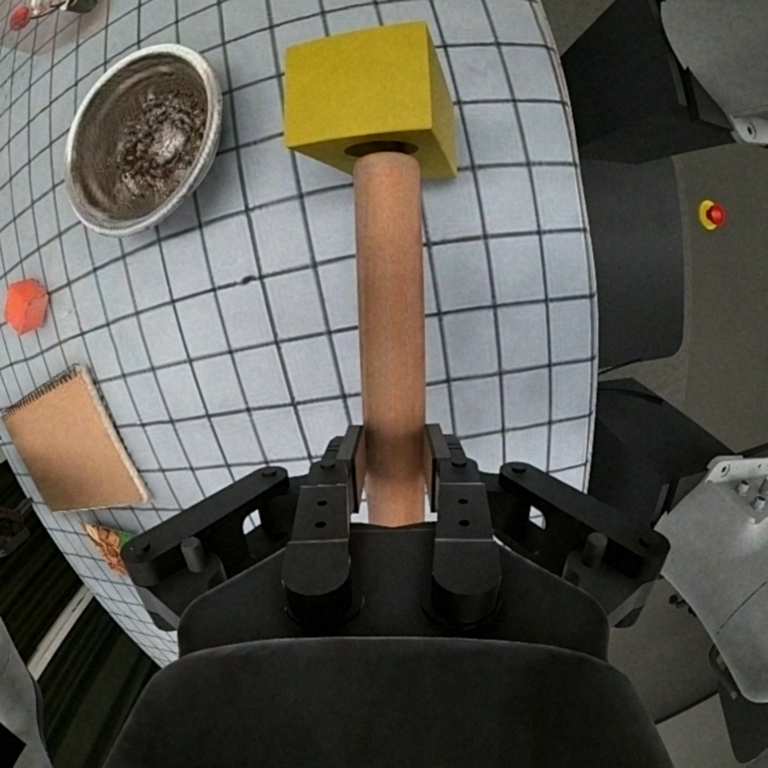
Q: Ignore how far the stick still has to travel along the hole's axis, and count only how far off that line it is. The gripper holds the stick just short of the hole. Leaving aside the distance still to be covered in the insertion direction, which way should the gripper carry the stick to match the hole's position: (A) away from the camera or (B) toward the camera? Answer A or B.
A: A
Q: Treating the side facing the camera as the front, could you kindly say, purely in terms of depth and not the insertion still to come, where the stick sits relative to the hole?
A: In front of it
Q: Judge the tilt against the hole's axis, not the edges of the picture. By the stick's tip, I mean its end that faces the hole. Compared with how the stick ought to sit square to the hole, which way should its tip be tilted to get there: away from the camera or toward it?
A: Toward it
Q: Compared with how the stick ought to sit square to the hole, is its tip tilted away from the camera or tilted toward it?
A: Away from the camera
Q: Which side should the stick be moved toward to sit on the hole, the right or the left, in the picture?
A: left
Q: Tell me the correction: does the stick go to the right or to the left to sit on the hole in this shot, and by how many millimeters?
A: To the left, 2 millimeters
